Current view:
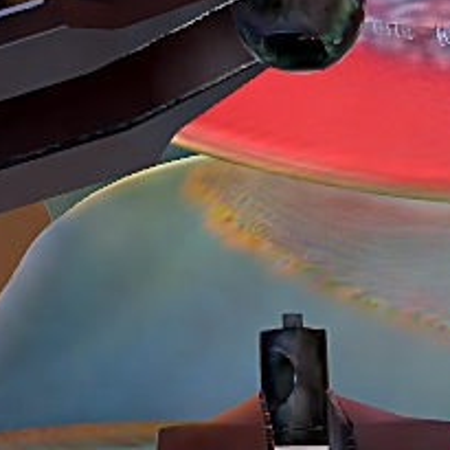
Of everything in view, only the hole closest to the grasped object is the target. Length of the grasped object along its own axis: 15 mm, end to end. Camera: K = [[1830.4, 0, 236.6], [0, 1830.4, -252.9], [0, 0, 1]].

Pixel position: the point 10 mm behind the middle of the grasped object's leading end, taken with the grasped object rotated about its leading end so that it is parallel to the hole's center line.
(283, 395)
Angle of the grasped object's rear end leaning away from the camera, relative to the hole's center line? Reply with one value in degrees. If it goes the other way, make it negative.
14
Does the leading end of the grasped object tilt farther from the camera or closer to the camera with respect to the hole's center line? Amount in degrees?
closer, 14°
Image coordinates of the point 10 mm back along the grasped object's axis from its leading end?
(295, 401)
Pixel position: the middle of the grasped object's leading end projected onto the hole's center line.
(263, 303)
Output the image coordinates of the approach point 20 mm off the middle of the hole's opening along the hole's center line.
(277, 188)
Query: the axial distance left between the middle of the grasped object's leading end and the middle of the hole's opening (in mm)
35 mm
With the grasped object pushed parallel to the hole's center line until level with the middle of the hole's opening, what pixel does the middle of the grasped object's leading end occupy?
(320, 61)
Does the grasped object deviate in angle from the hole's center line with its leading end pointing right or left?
left
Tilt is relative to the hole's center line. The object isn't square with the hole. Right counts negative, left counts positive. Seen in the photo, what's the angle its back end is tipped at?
-9°
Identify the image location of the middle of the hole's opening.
(294, 50)
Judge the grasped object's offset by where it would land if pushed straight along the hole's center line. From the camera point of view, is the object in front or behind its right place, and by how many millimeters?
Behind, 2 mm
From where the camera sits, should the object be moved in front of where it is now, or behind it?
in front
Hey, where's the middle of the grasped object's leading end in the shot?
(292, 314)
